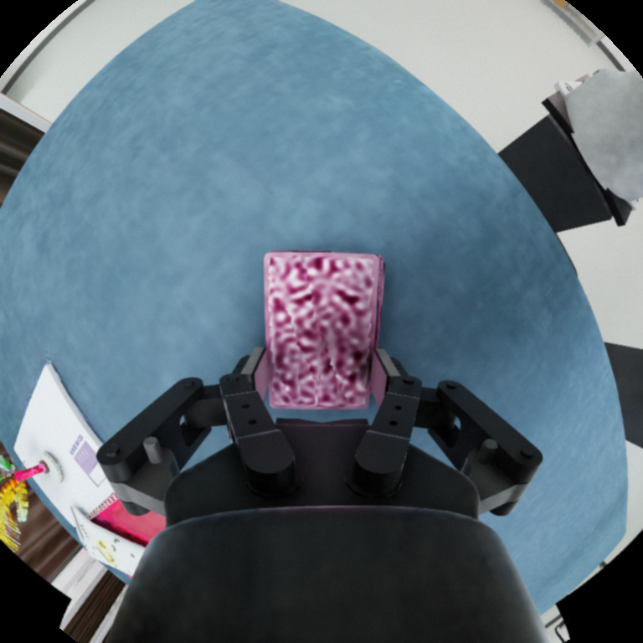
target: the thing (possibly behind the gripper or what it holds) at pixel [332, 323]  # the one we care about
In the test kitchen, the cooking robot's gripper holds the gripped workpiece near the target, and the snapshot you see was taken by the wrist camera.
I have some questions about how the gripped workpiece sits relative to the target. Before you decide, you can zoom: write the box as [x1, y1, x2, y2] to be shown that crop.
[160, 130, 490, 460]
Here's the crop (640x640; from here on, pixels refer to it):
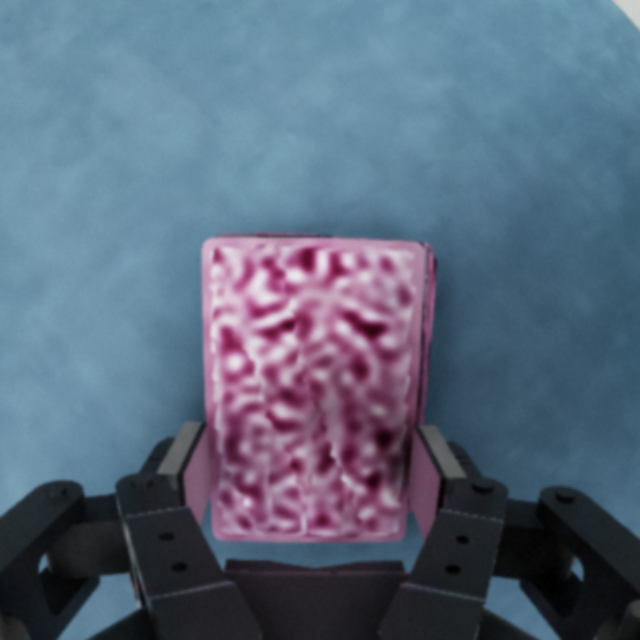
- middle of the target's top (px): (335, 376)
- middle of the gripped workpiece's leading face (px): (314, 395)
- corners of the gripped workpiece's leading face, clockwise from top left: (213, 232), (428, 242), (401, 532), (214, 526)
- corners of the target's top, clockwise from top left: (250, 230), (434, 243), (414, 514), (237, 506)
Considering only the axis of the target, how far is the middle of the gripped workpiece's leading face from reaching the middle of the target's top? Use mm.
Unclear from nearly end-on: about 15 to 33 mm. A look from the side would help.
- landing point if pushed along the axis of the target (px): (314, 388)
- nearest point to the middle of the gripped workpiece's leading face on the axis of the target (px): (338, 382)
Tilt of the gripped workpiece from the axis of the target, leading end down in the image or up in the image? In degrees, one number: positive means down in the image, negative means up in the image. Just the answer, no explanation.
-9.4
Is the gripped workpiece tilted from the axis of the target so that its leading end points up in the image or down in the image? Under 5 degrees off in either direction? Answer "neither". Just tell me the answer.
up
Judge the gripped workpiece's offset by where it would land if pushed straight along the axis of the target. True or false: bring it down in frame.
False
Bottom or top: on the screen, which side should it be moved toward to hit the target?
top
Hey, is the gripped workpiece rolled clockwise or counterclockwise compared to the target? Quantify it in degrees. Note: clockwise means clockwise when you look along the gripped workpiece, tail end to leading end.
counterclockwise, 1.0 degrees
